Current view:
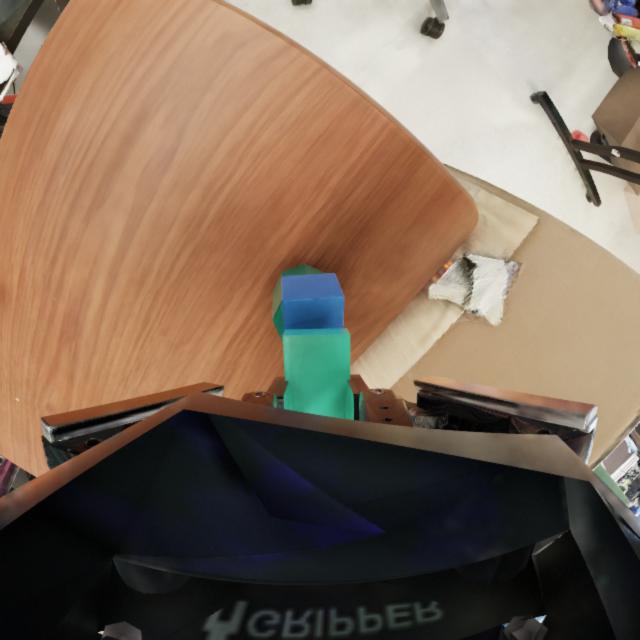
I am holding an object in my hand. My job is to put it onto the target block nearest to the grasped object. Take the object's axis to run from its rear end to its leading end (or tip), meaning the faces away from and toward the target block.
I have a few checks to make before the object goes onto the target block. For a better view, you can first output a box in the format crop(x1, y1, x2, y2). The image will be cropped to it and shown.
crop(190, 210, 460, 480)
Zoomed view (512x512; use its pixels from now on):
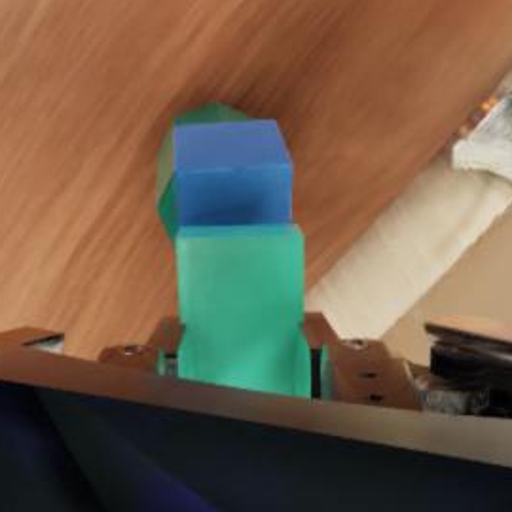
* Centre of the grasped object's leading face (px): (242, 343)
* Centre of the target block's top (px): (236, 268)
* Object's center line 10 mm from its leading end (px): (242, 358)
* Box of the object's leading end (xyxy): [181, 223, 297, 448]
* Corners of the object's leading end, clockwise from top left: (181, 226), (297, 223), (297, 445), (192, 448)
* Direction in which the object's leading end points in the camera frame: [-0.01, -0.14, 0.99]
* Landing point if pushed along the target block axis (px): (234, 299)
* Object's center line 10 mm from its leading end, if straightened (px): (247, 371)
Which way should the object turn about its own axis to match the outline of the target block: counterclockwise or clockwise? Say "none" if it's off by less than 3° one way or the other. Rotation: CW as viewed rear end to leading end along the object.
none
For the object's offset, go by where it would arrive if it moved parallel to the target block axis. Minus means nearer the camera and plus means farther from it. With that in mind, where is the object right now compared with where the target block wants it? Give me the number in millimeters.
+10.5 mm
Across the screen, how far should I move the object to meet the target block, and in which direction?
1.8 mm to the right
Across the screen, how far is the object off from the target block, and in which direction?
1.8 mm to the left
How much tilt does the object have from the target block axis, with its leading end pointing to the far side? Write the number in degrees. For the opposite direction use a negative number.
22.9
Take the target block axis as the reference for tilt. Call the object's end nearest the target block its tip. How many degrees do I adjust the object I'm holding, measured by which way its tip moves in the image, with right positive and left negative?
-2.8°
